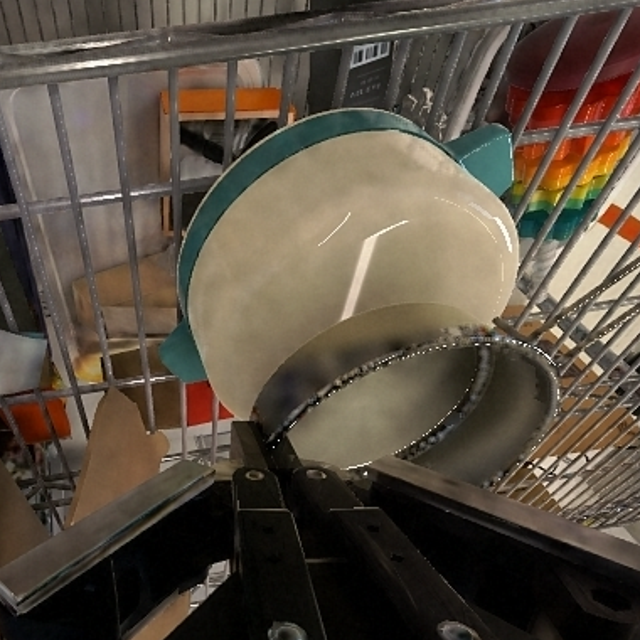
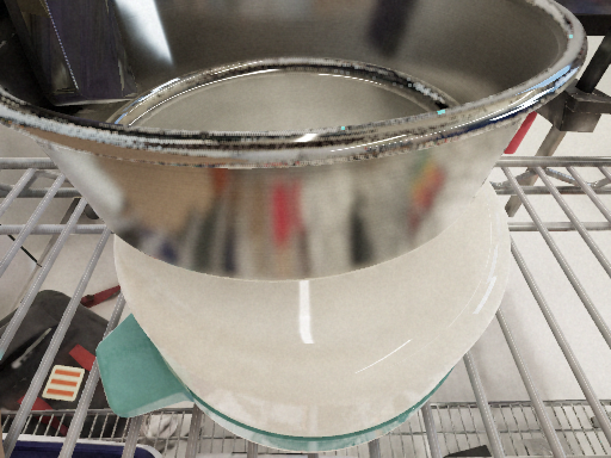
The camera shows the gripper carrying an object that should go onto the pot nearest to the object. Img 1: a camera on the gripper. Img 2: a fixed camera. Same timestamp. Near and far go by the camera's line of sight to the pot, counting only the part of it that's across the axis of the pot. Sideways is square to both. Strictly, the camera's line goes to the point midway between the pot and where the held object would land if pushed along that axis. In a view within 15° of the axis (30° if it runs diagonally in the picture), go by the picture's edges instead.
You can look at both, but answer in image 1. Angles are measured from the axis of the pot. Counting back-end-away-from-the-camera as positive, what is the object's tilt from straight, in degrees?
-5 degrees
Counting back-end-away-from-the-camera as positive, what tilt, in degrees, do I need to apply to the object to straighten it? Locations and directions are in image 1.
5 degrees
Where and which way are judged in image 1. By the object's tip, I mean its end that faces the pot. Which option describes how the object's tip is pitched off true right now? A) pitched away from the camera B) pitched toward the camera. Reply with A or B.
A
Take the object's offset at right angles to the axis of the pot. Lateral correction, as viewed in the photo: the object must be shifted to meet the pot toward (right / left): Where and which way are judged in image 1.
Right
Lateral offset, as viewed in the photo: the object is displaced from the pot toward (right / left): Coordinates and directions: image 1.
Left
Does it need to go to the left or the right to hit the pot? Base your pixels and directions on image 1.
right
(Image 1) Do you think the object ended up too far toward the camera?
No
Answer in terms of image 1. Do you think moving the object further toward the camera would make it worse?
No
